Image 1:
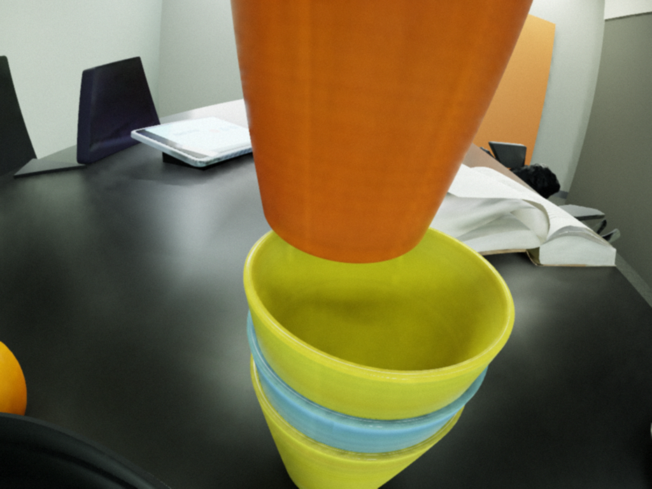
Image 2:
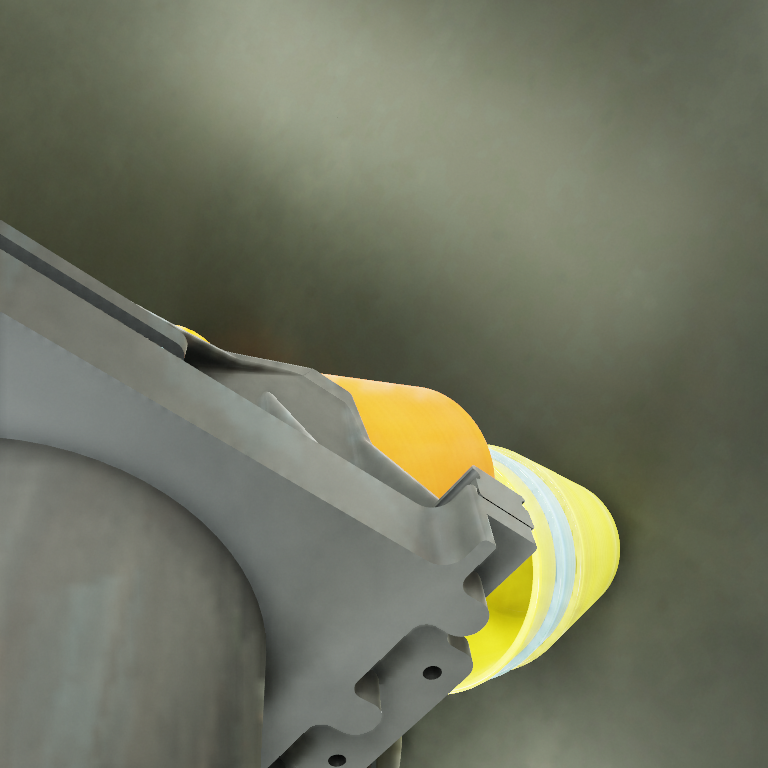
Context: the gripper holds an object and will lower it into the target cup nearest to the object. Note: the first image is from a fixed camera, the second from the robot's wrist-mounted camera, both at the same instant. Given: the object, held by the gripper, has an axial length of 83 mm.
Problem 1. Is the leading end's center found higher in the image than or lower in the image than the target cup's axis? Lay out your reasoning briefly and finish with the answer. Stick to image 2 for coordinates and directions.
Leading end at [418, 475], target cup at [421, 565]
Gap along the axis ≈ 5.9 mm
Pushed straight in, it lands at [427, 475]
Its miss has a component of 88.9 px toward the top of the picture
Scale that way ≈ 3.25 px/mm
Offset = 88.9 / 3.25 = 27.4 mm
=> Higher
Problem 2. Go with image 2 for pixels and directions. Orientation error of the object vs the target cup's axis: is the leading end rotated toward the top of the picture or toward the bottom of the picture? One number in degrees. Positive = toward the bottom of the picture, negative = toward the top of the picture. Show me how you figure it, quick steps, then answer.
Leading end at [418, 475]
10 mm back along its center line: [400, 480]
If it were straight, that would be at [402, 474]
The difference has a component of 5.5 px toward the bottom of the picture
At about 3.38 px/mm, that's 5.5 / 3.38 = 1.6 mm
Its rear end leans asin(1.6 / 10) = 9° that way, so its leading end points toward the top of the picture
=> -9
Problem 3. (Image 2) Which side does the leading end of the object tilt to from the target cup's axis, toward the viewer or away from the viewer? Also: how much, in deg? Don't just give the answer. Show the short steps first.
Leading end at [418, 475]
10 mm back along its center line: [400, 480]
If it were straight, that would be at [402, 474]
The difference has a component of 2.8 px away from the viewer
At about 2.92 px/mm, that's 2.8 / 2.92 = 1.0 mm
Its rear end leans asin(1.0 / 10) = 6° that way, so its leading end points toward the viewer
=> 6 degrees toward
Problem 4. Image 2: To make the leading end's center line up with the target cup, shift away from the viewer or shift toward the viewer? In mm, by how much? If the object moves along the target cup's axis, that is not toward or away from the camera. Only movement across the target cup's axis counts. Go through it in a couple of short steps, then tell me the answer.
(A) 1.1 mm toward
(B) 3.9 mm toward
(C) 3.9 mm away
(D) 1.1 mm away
Image 2: leading end at [418, 475], target cup at [421, 565]
Image 1: leading end at [345, 210], target cup at [385, 269]
Let g be the gap along the axis, d the offset away from image 2's camera, and s the offset downward in image 2
s ≈ -27.4 mm
In image 2 it looks -3.0 mm out along the axis: 0.48 g + 0.87 d + 0.09 s = -3.0
In image 1 it looks 16.4 mm out along the axis: 0.85 g - 0.38 d - 0.36 s = 16.4
Solving: g = 5.9 mm, d = -3.9 mm
=> C
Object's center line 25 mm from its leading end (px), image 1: [356, 142]
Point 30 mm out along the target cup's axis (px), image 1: [405, 165]
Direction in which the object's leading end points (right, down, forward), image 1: [-0.09, 0.77, 0.64]
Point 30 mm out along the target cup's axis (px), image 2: [370, 572]
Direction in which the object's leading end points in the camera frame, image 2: [0.58, -0.07, 0.81]
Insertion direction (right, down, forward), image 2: [0.51, 0.11, 0.85]
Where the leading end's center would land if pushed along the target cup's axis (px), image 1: [343, 226]
